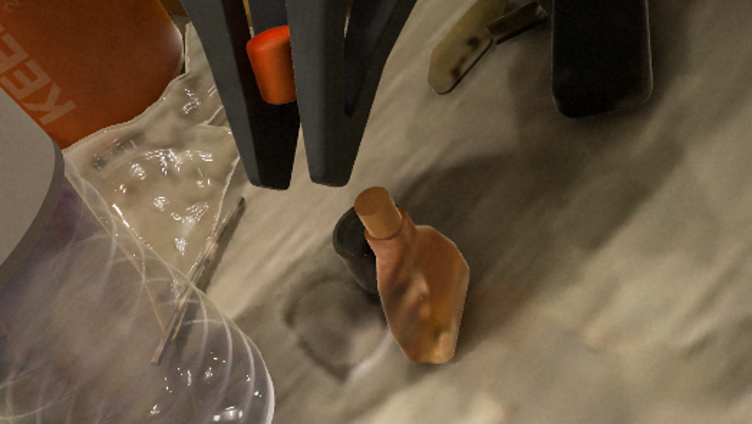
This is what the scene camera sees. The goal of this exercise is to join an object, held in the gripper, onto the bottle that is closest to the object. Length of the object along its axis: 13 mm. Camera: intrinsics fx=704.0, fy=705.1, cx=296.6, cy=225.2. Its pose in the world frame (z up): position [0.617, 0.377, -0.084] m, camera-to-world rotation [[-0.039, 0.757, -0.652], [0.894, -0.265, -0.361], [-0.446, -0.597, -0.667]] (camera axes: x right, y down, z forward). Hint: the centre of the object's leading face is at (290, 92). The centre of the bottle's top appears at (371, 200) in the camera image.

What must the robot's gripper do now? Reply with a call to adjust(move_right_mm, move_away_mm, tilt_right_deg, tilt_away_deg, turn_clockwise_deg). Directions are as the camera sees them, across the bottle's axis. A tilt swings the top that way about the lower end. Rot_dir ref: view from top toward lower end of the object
adjust(2.8, -5.5, -13, -12, 0)
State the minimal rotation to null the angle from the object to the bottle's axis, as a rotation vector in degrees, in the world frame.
[8, 16, 0]
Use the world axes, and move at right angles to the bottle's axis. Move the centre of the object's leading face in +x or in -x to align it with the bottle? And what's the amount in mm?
+x, 4 mm
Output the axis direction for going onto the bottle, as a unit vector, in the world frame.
[0.00, 0.00, -1.00]
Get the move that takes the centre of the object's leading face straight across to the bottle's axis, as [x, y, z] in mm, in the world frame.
[4.1, 4.6, 0.0]
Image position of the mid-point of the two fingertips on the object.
(298, 186)
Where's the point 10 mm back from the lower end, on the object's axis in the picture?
(276, 50)
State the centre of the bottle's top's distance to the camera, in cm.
17.5 cm
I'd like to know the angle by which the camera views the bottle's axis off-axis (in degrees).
46°
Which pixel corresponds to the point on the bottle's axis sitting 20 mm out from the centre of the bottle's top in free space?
(338, 146)
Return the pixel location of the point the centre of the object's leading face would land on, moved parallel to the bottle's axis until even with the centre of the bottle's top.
(353, 193)
